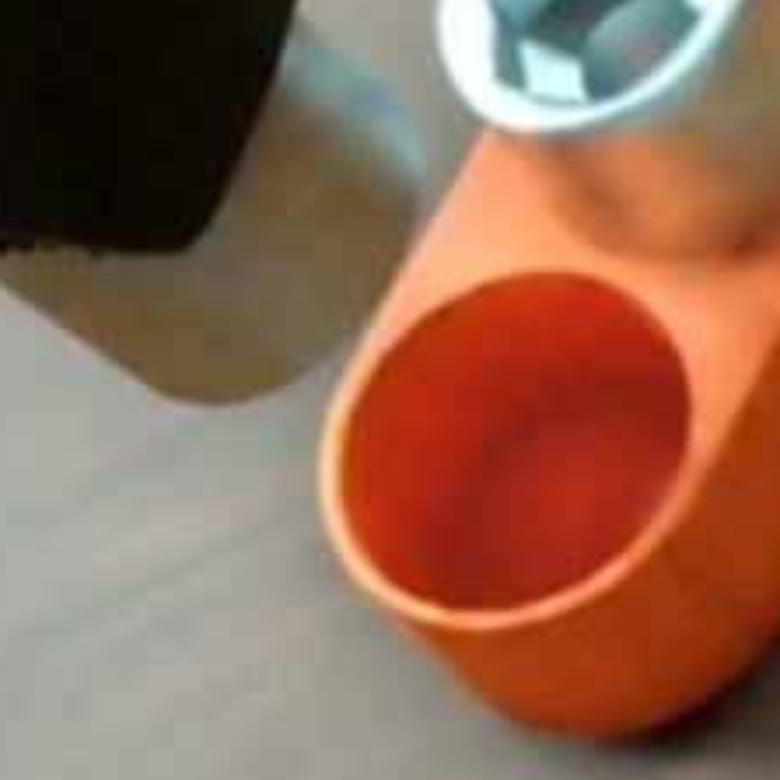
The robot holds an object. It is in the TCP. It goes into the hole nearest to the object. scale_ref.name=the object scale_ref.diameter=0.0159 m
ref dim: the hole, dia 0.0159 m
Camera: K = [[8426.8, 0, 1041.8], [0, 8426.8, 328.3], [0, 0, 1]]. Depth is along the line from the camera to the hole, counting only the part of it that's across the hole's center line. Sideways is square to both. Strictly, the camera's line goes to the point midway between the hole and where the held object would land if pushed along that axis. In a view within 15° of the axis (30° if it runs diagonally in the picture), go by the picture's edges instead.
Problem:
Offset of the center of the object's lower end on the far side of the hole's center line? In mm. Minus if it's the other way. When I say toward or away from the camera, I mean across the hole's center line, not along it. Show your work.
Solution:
Lower end at (270, 235), hole at (514, 440)
Gap along the axis ≈ 17.7 mm
Pushed straight in, it lands at (443, 428)
Its miss has a component of 55.5 px farther from the camera
Scale that way ≈ 19.04 px/mm
Offset = 55.5 / 19.04 = 2.9 mm
Answer: +2.9
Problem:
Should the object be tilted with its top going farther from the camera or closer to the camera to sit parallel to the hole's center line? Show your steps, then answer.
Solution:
If it were straight, the object would be seen about 38° from end-on
It's seen about 46° from end-on
Its top leans 46 - 38 = 8° farther from the camera, so its lower end points closer to the camera
Answer: Closer
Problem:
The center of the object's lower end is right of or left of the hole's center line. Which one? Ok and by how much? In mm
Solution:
Left, 1.9 mm
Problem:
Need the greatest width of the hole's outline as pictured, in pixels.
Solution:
378 px
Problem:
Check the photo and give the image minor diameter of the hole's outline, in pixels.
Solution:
306 px
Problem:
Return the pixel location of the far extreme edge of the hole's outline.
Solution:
(412, 327)
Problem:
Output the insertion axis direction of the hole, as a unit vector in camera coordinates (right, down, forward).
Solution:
[0.34, 0.45, 0.82]
